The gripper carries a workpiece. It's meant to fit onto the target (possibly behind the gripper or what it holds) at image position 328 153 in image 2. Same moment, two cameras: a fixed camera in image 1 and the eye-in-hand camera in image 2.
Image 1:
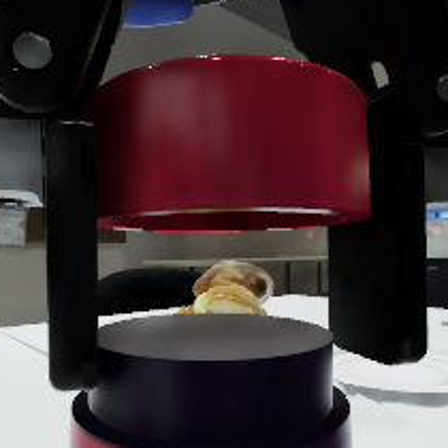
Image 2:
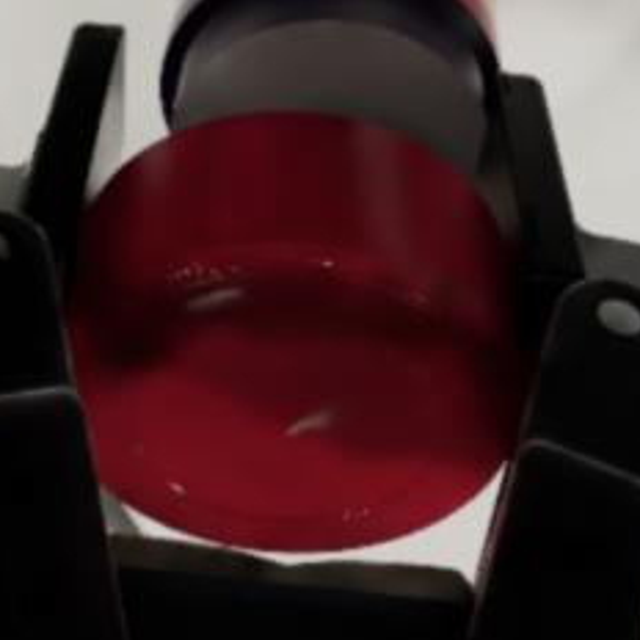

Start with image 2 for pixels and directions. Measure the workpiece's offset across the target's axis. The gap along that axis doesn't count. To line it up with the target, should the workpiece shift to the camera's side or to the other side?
the camera's side

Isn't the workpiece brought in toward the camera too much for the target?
No

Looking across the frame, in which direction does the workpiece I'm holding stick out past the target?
To the left.

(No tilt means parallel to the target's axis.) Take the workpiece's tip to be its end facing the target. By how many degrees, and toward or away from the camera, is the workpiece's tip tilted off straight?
2 degrees, toward the camera.

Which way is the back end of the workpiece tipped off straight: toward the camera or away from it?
The back end is tipped away from the camera.
